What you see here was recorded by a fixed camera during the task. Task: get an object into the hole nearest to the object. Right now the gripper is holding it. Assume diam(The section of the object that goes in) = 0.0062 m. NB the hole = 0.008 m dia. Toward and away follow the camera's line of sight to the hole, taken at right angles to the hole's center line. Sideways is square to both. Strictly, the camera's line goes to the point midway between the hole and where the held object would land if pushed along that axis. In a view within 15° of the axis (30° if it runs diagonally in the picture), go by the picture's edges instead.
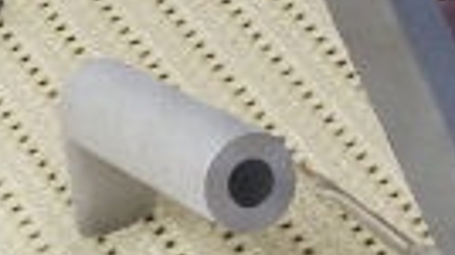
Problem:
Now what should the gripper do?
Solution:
Swing the object's back end 6° toward the top of the picture and 7° nearer to the camera, pivoting on its leading end. Shift the object 5.6 mm toward the bottom of the picture and 5.9 mm further from the camera. Then slide it straight in.
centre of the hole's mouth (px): (251, 183)
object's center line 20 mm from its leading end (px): (360, 213)
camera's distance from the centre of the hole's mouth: 46.6 cm
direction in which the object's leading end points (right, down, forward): [-0.45, -0.41, 0.79]
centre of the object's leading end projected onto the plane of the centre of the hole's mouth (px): (237, 135)
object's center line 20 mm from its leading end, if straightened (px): (354, 193)
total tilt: 9°
